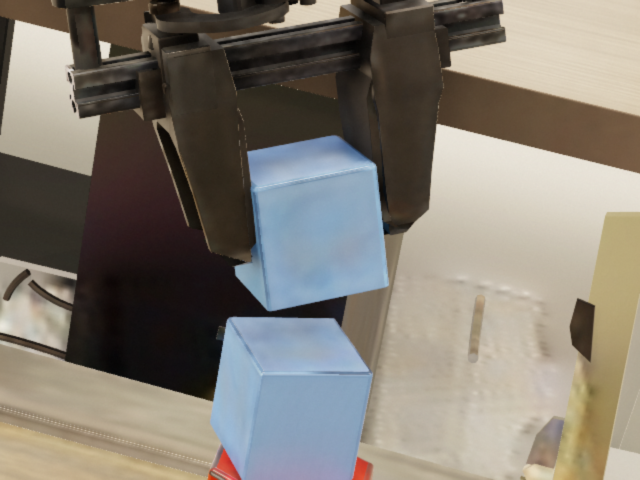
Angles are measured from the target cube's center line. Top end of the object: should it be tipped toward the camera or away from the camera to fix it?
toward

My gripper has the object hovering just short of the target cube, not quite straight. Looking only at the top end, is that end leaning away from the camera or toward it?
Away from the camera.

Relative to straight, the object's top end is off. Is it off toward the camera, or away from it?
away

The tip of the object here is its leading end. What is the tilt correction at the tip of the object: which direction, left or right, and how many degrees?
Left, 16°

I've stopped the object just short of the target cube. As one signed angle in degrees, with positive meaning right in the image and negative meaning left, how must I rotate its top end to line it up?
16°

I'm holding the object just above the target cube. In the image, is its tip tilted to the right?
Yes
